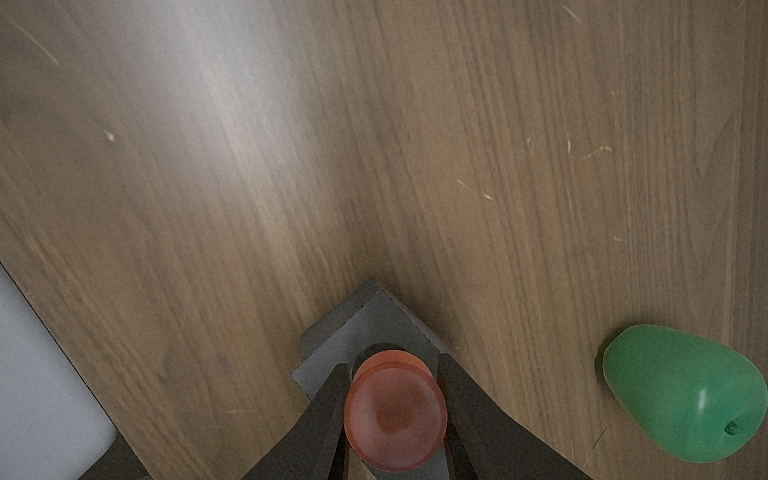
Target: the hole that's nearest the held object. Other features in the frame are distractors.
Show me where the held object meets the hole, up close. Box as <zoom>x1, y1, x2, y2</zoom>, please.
<zoom>290, 300, 470, 480</zoom>
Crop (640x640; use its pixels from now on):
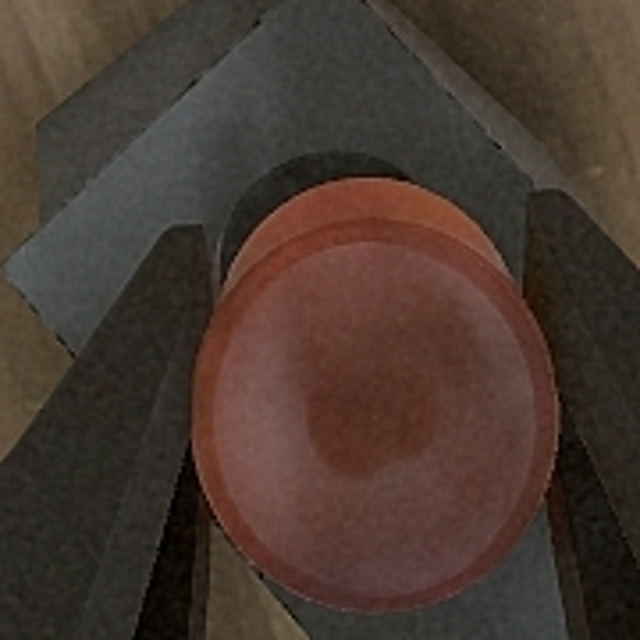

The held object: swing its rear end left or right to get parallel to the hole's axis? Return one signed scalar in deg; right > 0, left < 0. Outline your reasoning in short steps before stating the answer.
Leading end at (368, 335)
20 mm back along its center line: (373, 395)
If it were straight, that would be at (376, 388)
The difference has a component of 3.7 px left
At about 13.41 px/mm, that's 3.7 / 13.41 = 0.3 mm
Its rear end leans asin(0.3 / 20) = 1° that way, so its leading end points right
=> 1

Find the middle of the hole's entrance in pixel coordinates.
(336, 279)

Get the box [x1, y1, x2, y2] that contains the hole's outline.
[212, 150, 460, 412]

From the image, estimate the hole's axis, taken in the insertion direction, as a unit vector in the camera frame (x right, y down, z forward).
[0.00, 0.20, 0.98]

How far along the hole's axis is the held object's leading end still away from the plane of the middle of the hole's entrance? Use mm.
Can't tell exactly when looking along the axis: about 29 to 47 mm. A side view would settle it.

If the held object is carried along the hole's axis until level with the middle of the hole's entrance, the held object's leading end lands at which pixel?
(359, 276)
